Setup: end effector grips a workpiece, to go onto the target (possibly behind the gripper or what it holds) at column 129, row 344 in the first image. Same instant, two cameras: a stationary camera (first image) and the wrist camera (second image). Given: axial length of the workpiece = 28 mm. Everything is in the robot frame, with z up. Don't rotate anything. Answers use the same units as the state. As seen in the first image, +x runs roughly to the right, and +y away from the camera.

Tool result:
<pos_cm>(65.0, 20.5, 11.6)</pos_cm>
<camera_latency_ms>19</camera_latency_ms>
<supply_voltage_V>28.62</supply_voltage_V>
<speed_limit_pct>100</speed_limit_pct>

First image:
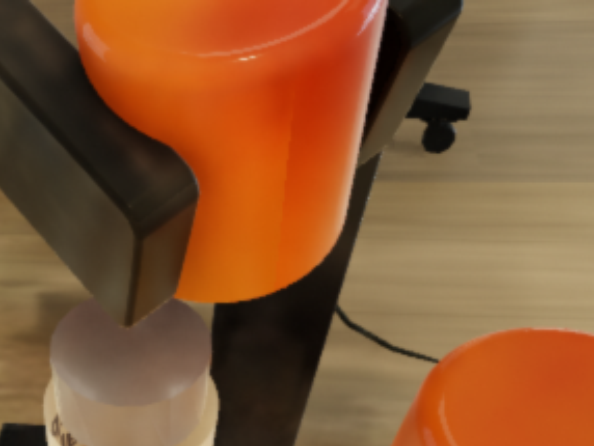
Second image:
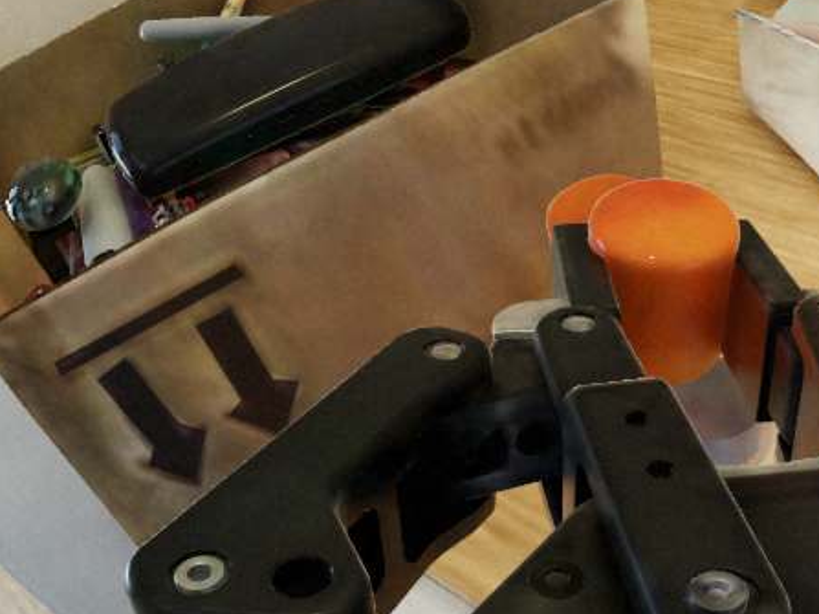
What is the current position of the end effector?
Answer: (65.0, 20.5, 11.6)

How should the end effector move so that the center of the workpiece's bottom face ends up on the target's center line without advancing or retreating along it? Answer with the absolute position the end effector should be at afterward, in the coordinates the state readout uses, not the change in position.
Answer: (64.0, 20.2, 11.6)

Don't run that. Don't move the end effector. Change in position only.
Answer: (0.0, 0.0, 0.0)
